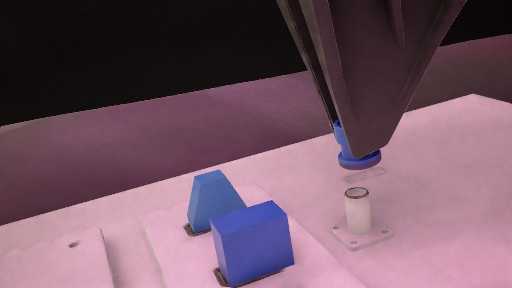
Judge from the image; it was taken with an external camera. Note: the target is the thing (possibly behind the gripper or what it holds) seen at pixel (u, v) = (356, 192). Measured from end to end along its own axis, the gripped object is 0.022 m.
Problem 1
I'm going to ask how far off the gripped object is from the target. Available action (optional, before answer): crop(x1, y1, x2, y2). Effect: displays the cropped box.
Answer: crop(310, 120, 410, 220)
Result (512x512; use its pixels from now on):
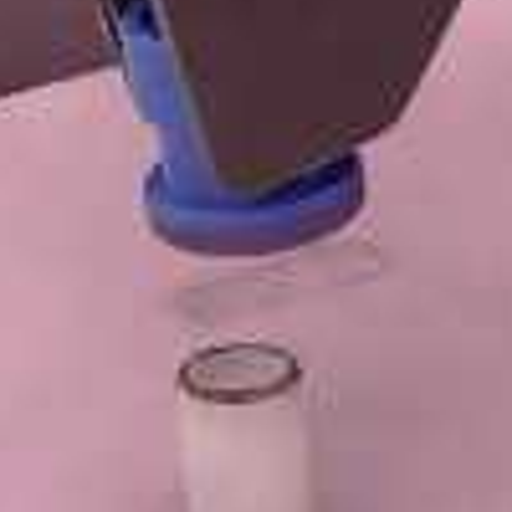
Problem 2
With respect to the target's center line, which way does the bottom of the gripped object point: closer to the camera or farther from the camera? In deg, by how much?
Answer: Farther, 1°
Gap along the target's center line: 11.1 mm
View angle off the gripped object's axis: 66°
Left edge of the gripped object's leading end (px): (148, 230)
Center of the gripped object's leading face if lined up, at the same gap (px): (223, 219)
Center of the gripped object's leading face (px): (257, 213)
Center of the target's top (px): (238, 368)
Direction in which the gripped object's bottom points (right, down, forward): [0.22, 0.91, 0.34]
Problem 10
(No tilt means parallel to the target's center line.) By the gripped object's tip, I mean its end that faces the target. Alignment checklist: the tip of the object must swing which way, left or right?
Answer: left
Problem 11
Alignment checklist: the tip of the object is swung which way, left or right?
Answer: right
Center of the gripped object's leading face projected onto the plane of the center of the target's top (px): (271, 363)
